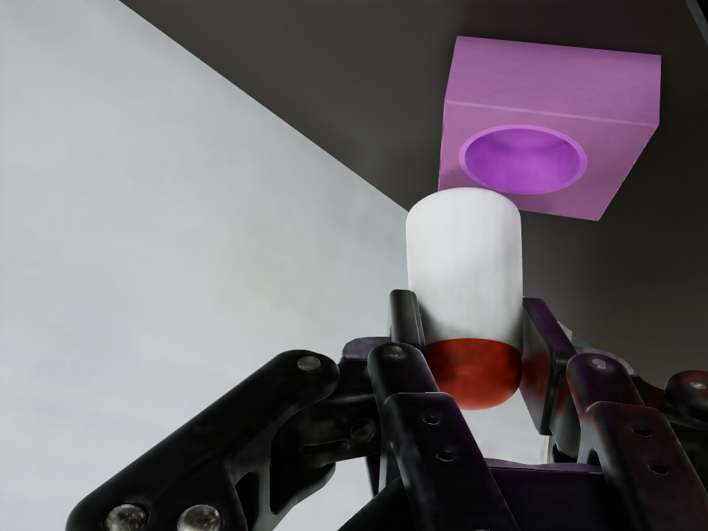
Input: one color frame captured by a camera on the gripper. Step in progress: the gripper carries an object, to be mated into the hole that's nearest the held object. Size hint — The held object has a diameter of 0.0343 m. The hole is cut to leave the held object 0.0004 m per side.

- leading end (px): (462, 217)
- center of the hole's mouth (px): (520, 162)
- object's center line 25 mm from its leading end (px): (464, 290)
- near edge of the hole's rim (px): (528, 128)
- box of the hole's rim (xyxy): [464, 128, 580, 191]
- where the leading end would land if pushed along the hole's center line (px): (471, 158)
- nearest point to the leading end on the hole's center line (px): (513, 223)
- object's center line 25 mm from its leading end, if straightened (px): (449, 292)
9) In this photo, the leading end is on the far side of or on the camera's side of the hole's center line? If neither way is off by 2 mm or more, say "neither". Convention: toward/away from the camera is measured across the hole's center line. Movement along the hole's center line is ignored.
neither
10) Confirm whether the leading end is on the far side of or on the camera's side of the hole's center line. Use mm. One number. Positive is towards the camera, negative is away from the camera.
-0.4
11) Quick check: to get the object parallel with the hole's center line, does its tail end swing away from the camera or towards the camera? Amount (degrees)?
6.1° away
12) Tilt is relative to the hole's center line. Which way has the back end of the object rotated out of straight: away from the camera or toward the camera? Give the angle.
Toward the camera, 6.1°
